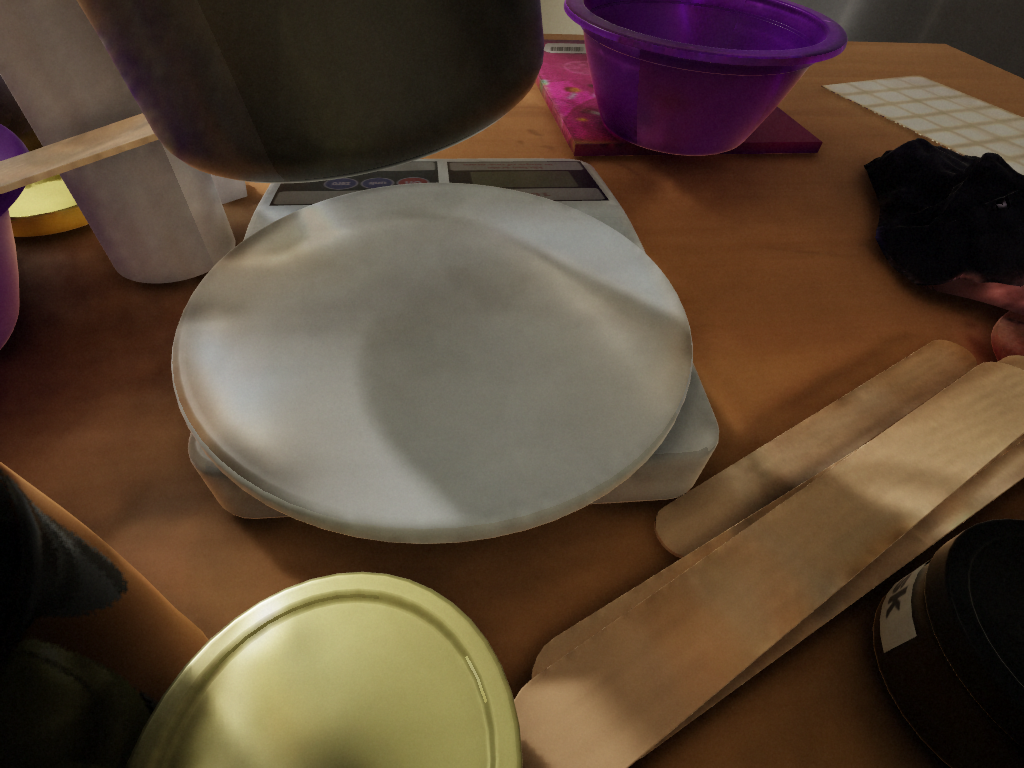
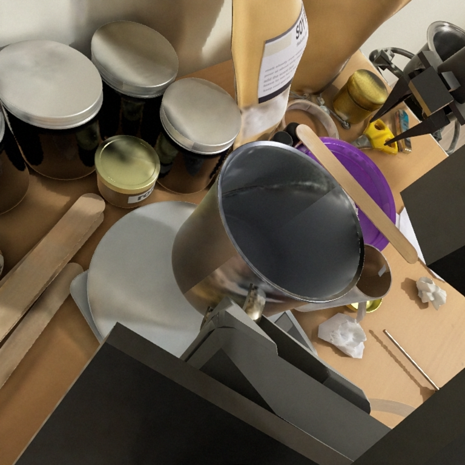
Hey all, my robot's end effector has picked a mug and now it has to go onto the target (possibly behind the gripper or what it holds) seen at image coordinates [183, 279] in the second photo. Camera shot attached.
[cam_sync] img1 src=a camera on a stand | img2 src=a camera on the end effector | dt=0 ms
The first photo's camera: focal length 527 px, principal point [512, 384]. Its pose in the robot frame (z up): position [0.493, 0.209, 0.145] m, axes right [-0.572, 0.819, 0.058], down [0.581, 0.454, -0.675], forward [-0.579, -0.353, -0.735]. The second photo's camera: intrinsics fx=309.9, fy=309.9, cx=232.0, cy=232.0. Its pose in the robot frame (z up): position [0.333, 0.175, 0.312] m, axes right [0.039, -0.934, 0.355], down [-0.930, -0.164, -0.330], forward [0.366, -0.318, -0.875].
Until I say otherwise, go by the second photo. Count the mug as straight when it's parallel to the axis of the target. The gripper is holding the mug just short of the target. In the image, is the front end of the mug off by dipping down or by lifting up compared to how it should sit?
down
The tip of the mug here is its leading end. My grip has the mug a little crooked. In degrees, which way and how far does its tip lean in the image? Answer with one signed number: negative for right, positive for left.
7.1°
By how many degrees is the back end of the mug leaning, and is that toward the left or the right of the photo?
7.1°, toward the right.
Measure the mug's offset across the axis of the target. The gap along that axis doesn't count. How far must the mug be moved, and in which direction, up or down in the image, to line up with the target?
1.9 mm down
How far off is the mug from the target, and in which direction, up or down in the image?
1.9 mm up
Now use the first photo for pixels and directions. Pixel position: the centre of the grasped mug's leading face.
[360, 97]
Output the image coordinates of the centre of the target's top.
[444, 299]
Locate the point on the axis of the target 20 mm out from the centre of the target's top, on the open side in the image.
[441, 243]
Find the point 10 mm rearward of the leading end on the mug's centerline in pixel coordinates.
[347, 52]
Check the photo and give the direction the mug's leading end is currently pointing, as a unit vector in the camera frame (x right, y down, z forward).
[0.11, 0.65, 0.75]
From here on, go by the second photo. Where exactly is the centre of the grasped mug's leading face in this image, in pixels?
[227, 265]
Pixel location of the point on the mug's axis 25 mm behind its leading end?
[243, 253]
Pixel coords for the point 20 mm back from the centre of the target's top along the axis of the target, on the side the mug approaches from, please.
[188, 275]
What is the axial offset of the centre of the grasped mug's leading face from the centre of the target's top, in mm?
54.5 mm
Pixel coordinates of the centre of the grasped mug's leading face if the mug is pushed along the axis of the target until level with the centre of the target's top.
[207, 279]
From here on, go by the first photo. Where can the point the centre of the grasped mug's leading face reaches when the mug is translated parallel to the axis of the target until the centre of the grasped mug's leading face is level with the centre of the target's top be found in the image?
[386, 276]
